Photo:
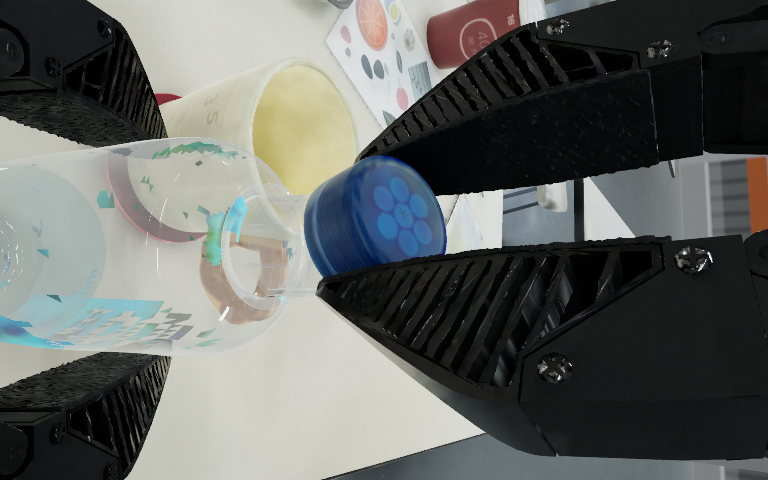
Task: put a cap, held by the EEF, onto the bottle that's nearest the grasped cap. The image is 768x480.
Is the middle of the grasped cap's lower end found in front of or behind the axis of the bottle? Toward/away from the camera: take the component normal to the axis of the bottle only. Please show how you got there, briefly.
Leading end at (356,239), bottle at (318,245)
Gap along the axis ≈ 7.8 mm
Pushed straight on, it lands at (330,239)
Its miss has a component of 12.5 px away from the viewer
Scale that way ≈ 2.55 px/mm
Offset = 12.5 / 2.55 = 4.9 mm
So: behind
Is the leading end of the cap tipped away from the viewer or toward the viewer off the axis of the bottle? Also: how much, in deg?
13° away
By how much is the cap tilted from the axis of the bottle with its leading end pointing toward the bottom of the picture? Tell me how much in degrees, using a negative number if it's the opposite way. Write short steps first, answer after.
Leading end at (356,239)
10 mm back along its center line: (384,225)
If it were straight, that would be at (391,238)
The difference has a component of 12.7 px toward the top of the picture
At about 4.36 px/mm, that's 12.7 / 4.36 = 2.9 mm
Its rear end leans asin(2.9 / 10) = 17° that way, so its leading end points toward the bottom of the picture
So: 17
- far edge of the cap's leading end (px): (399,234)
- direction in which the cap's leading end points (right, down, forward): [-0.67, 0.31, 0.68]
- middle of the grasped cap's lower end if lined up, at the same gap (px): (344,245)
